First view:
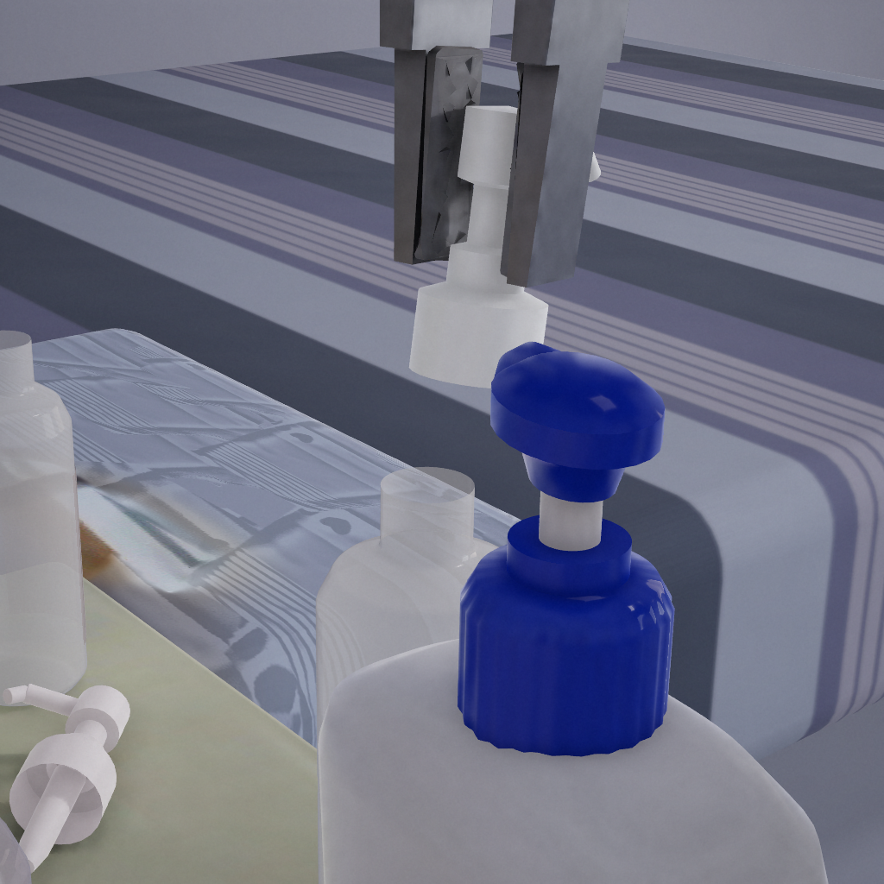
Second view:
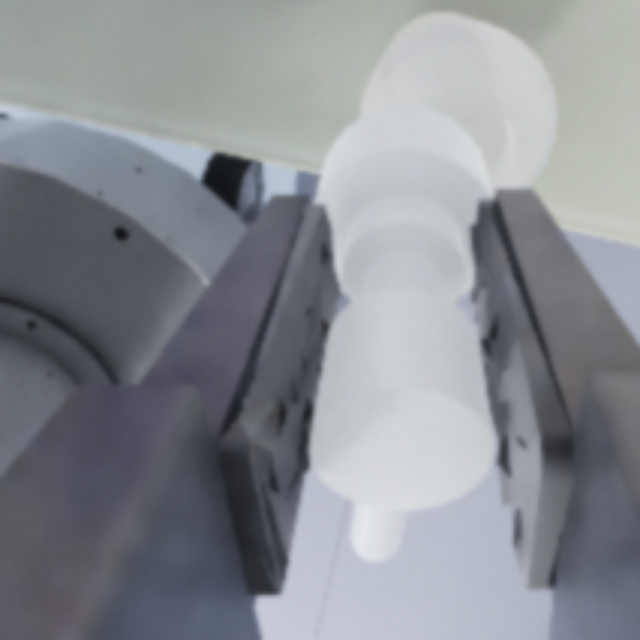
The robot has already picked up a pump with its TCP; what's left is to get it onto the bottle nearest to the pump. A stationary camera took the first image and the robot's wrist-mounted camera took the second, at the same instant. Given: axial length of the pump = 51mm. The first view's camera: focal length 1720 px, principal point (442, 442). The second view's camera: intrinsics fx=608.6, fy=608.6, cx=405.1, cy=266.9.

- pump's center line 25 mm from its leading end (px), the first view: (493, 247)
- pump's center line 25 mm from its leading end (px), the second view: (401, 285)
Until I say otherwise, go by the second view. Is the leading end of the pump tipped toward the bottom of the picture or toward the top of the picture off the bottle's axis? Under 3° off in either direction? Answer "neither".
up
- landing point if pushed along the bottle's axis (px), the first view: (468, 562)
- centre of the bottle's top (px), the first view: (426, 545)
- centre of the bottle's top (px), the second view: (461, 137)
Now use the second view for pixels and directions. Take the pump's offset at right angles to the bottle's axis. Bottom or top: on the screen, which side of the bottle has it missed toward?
top
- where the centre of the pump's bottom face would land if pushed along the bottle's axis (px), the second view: (408, 133)
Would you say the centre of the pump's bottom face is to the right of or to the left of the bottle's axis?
left
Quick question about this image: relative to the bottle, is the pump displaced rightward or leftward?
It's displaced leftward.
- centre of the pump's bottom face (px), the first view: (473, 376)
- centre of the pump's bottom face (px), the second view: (405, 184)
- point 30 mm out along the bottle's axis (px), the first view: (428, 407)
